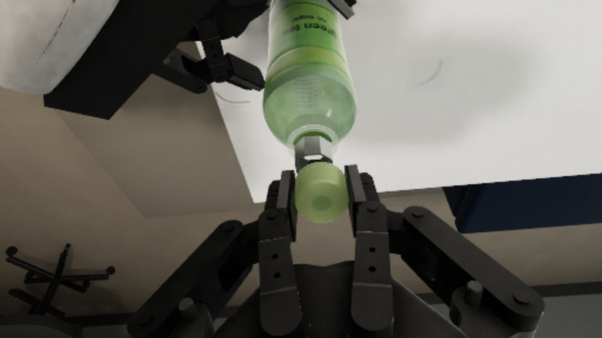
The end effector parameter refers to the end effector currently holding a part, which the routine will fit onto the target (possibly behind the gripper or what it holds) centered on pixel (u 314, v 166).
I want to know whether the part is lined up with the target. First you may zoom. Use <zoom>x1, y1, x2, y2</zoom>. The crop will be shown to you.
<zoom>270, 130, 390, 250</zoom>
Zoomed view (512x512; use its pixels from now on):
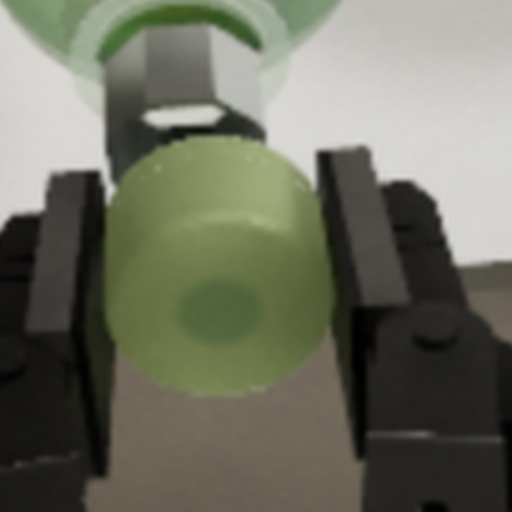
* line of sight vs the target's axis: 48.6°
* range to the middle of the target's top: 20.3 cm
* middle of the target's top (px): (186, 155)
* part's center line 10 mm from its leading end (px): (216, 274)
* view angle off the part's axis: 34.7°
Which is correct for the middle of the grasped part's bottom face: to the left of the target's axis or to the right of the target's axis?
right
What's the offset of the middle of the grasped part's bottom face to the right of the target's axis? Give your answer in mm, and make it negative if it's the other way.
3.0
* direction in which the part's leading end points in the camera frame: [0.01, -0.53, 0.85]
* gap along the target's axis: 13.8 mm
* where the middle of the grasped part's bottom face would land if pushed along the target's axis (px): (207, 151)
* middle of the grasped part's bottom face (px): (213, 229)
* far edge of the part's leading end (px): (219, 315)
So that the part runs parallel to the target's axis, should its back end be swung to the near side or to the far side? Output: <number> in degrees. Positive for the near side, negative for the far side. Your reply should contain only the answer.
-16.9
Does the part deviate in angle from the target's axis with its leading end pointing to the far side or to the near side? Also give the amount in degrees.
16.9° to the far side
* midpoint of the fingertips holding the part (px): (214, 245)
